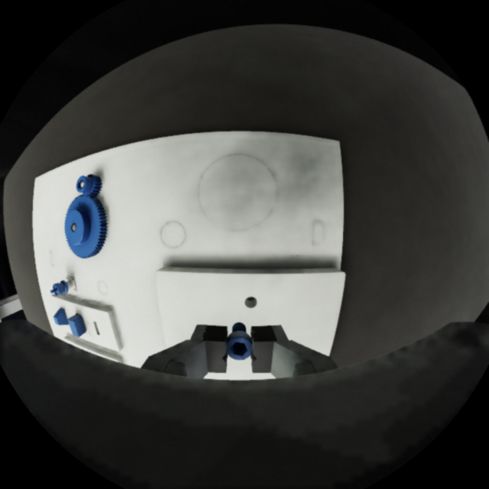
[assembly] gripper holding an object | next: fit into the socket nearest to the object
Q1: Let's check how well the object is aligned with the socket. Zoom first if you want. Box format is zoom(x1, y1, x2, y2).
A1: zoom(190, 280, 300, 390)
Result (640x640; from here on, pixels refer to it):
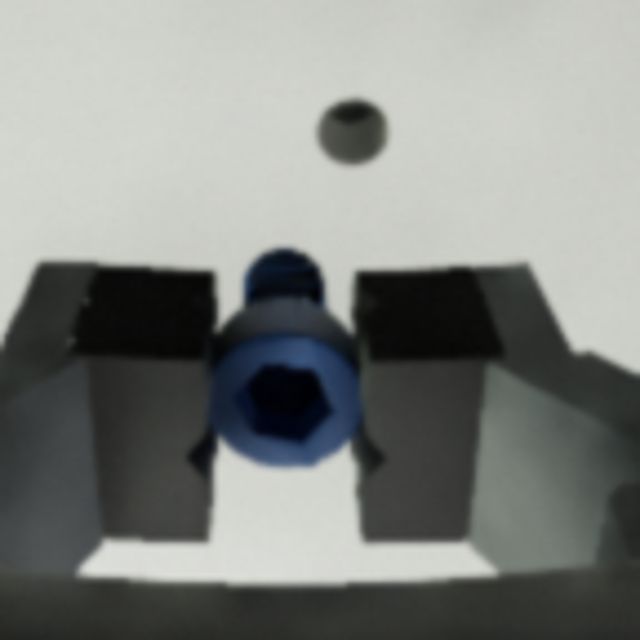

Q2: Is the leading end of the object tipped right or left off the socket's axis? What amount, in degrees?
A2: left, 1°

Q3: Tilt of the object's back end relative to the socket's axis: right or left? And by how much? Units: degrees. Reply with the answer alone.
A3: right, 1°

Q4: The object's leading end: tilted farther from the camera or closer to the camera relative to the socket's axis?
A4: farther

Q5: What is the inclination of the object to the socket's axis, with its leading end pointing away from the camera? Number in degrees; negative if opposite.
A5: 12

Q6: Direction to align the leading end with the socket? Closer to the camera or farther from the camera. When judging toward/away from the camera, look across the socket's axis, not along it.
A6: closer

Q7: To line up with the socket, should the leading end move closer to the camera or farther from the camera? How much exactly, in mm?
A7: closer, 3.1 mm

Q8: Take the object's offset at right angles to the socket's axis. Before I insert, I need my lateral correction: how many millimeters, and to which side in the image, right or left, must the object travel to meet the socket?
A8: 8.1 mm, right

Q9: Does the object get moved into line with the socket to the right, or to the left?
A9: right

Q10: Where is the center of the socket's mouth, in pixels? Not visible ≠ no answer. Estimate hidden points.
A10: (353, 133)

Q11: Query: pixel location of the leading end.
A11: (283, 283)

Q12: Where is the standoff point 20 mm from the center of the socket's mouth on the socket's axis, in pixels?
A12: (358, 205)

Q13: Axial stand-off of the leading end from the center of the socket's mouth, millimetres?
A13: 31.7 mm

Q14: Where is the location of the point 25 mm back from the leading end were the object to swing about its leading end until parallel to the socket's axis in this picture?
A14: (275, 436)

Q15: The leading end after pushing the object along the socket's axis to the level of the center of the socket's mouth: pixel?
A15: (290, 154)
